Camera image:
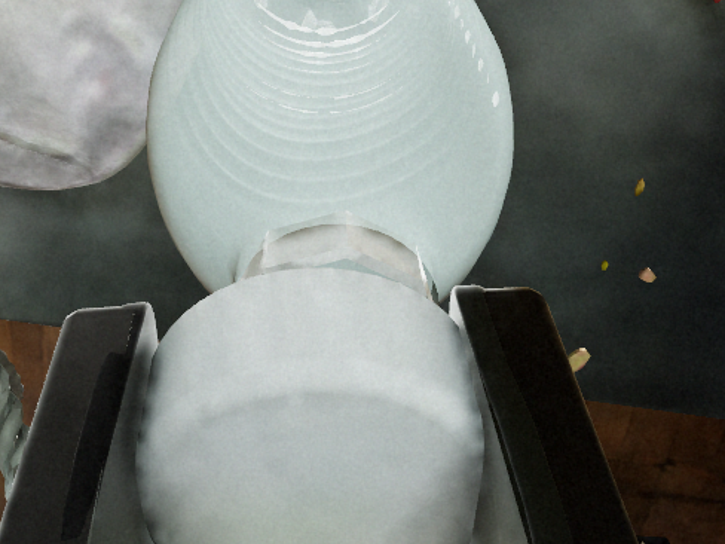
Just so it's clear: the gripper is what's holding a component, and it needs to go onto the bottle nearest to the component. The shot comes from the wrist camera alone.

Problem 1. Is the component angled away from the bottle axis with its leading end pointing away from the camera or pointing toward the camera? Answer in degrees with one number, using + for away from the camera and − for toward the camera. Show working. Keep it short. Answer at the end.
Leading end at (313, 393)
10 mm back along its center line: (316, 486)
If it were straight, that would be at (314, 476)
The difference has a component of 10.5 px away from the camera
At about 9.22 px/mm, that's 10.5 / 9.22 = 1.1 mm
Its rear end leans asin(1.1 / 10) = 6° that way, so its leading end points toward the camera
So: -6
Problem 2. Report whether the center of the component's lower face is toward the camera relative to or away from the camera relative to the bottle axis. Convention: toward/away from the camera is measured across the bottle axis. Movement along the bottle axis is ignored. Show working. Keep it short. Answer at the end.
Leading end at (313, 393), bottle at (336, 339)
Gap along the axis ≈ 21.6 mm
Pushed straight on, it lands at (312, 264)
Its miss has a component of 75.6 px toward the camera
Scale that way ≈ 7.35 px/mm
Offset = 75.6 / 7.35 = 10.3 mm
So: Toward
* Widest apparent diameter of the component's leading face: 331 px
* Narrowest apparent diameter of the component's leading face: 234 px
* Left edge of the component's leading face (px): (147, 400)
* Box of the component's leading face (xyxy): [147, 265, 478, 499]
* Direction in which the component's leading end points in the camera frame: [-0.03, -0.56, 0.83]
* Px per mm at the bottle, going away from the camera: 7.0
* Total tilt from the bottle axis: 7°
